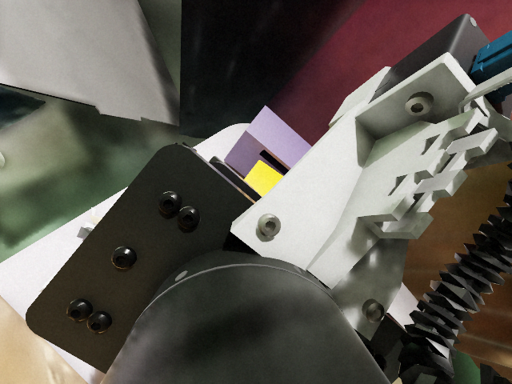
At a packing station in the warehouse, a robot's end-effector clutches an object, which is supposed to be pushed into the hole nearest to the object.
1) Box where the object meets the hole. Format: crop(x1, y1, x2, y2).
crop(220, 110, 320, 210)
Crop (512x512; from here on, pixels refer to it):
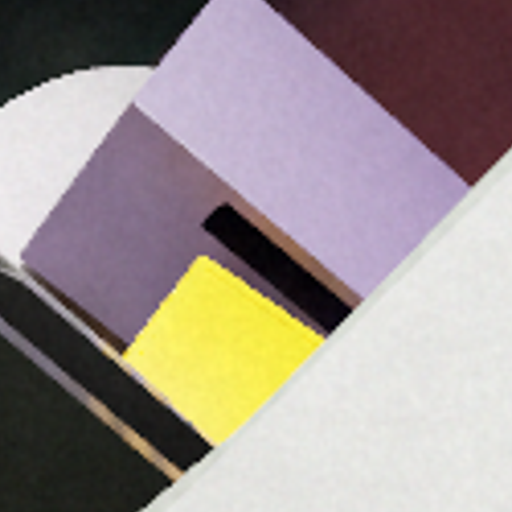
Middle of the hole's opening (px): [304, 290]
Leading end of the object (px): [287, 318]
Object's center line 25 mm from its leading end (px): [220, 419]
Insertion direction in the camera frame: [0.45, -0.74, 0.51]
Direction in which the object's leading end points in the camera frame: [0.50, -0.71, 0.50]
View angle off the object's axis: 53°
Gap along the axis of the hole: 7 mm
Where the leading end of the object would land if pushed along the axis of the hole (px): [303, 291]
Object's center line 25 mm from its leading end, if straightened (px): [228, 422]
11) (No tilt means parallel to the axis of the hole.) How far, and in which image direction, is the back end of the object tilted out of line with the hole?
3° to the left
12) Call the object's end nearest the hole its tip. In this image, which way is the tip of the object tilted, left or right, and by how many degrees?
Right, 3 degrees
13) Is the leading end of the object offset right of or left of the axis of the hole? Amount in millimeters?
0 mm
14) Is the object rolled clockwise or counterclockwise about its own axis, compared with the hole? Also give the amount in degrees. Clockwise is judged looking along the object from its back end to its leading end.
Counterclockwise, 12°
